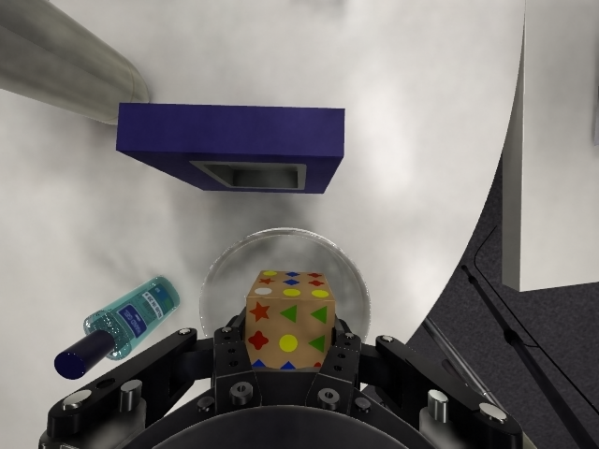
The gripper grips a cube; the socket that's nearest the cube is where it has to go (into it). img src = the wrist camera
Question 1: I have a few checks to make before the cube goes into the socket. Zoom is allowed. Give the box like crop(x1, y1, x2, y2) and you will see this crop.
crop(120, 90, 440, 410)
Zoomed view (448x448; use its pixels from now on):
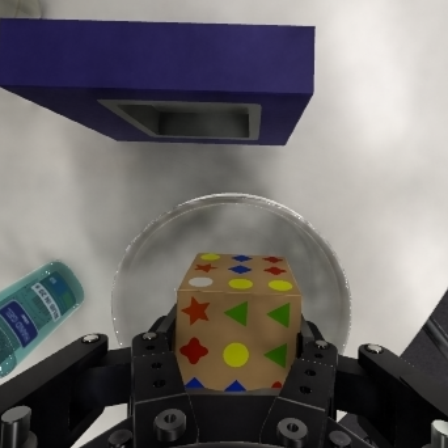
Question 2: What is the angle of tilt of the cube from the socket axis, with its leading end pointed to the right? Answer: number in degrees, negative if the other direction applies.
0
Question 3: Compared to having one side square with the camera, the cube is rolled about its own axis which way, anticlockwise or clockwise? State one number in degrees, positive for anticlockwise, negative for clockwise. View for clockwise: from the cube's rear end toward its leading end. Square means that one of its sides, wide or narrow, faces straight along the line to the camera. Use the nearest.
0
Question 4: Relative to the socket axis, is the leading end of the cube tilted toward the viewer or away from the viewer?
toward
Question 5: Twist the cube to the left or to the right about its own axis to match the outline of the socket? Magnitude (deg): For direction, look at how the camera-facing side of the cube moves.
left, 2°
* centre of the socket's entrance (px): [194, 124]
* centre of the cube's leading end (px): [240, 268]
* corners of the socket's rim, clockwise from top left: [112, 103], [248, 107], [249, 138], [157, 135]
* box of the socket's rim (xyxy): [112, 103, 249, 138]
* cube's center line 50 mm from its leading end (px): [237, 361]
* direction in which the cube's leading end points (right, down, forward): [0.04, -1.00, -0.08]
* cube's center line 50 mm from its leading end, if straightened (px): [237, 369]
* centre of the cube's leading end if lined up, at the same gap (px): [188, 267]
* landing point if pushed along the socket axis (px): [245, 126]
